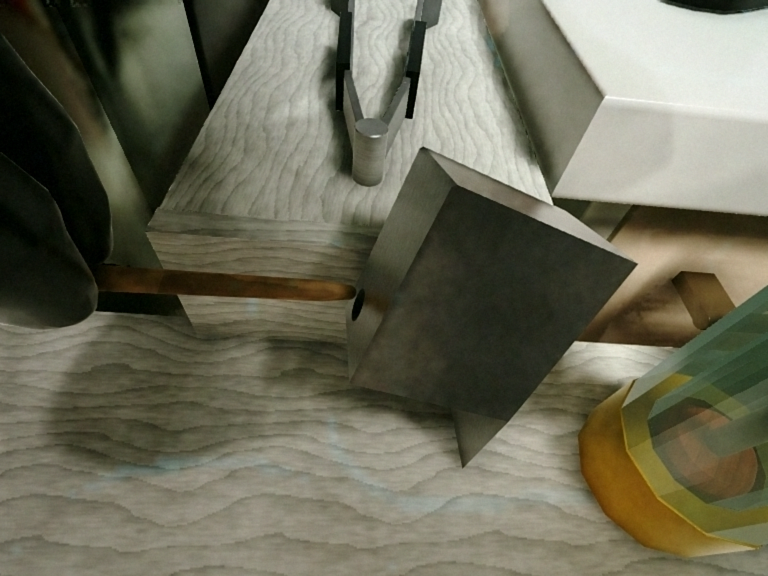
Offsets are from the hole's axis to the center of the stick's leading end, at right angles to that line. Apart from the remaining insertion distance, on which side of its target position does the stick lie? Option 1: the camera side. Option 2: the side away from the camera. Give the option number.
2

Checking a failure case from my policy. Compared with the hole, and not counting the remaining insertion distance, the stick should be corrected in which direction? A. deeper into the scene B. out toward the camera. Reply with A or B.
B

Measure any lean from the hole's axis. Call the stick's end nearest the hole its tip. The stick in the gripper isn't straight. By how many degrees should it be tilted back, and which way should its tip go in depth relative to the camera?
5°, tip toward the camera

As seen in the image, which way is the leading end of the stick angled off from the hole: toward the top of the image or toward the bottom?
top

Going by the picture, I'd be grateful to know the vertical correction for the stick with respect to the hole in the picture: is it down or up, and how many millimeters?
Down, 2.6 mm
